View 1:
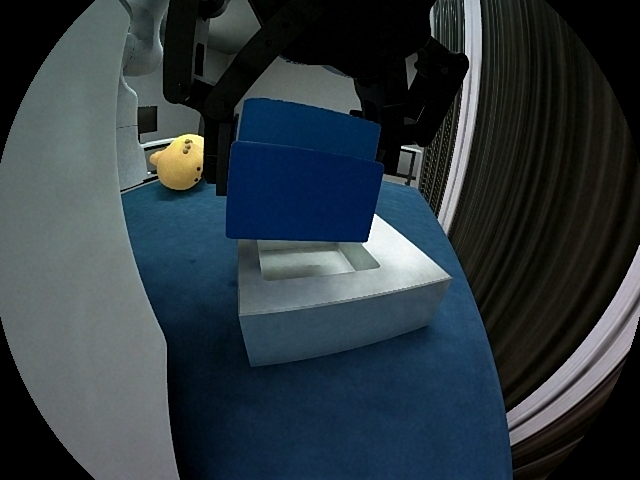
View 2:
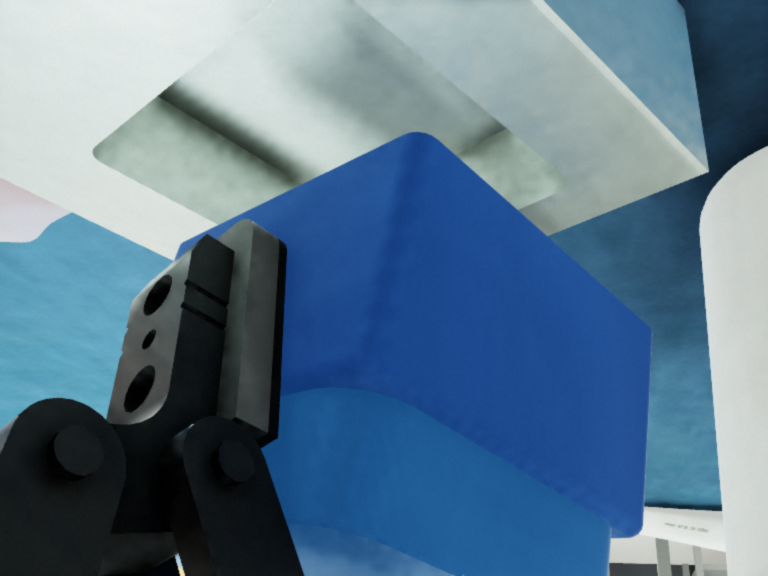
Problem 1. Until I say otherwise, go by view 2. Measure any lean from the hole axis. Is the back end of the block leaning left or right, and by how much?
Left, 8°
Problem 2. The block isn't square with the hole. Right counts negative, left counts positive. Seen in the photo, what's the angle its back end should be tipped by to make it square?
-8°
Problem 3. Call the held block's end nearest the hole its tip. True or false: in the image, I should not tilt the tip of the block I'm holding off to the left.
False
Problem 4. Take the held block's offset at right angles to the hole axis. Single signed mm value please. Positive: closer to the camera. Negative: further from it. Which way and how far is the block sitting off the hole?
-5
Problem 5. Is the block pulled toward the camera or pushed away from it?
pushed
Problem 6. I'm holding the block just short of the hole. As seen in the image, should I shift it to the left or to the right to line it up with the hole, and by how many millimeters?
To the left, 17 mm
